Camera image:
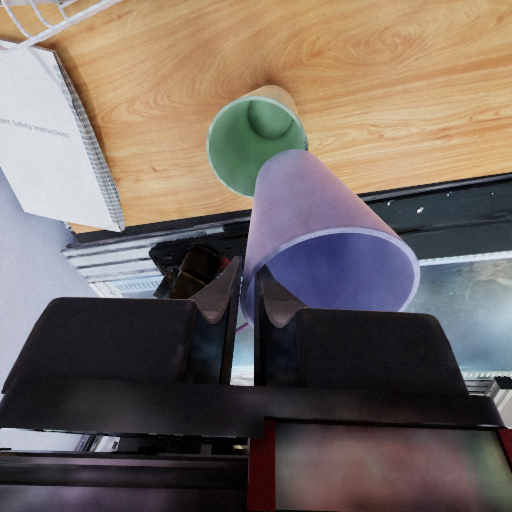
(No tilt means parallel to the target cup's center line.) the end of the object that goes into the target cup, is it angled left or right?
left
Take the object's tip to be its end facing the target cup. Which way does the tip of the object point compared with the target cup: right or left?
Left
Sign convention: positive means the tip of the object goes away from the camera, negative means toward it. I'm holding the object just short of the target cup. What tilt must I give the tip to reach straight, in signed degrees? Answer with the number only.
-3
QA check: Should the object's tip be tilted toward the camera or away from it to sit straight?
The tip should be tilted 3° toward the camera.
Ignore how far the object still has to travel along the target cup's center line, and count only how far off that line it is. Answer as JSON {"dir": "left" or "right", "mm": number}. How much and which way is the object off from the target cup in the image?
{"dir": "right", "mm": 34.8}
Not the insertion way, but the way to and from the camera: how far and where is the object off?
14.3 mm too far from the camera
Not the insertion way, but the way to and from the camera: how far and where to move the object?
14.3 mm closer to the camera
